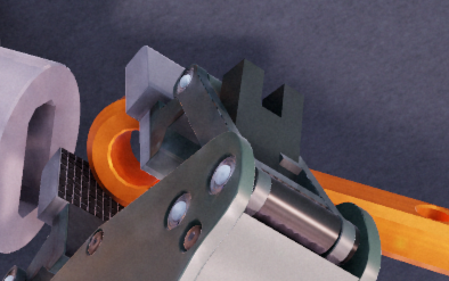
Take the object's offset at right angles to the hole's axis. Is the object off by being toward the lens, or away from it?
Away from the lens, 4.3 mm.

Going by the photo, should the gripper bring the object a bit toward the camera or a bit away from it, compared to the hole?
A bit toward the camera, 4.3 mm.

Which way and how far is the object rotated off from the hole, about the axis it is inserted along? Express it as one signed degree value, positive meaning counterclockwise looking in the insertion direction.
-2°

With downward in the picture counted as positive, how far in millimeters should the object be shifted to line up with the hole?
+9.0 mm

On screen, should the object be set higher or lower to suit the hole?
lower
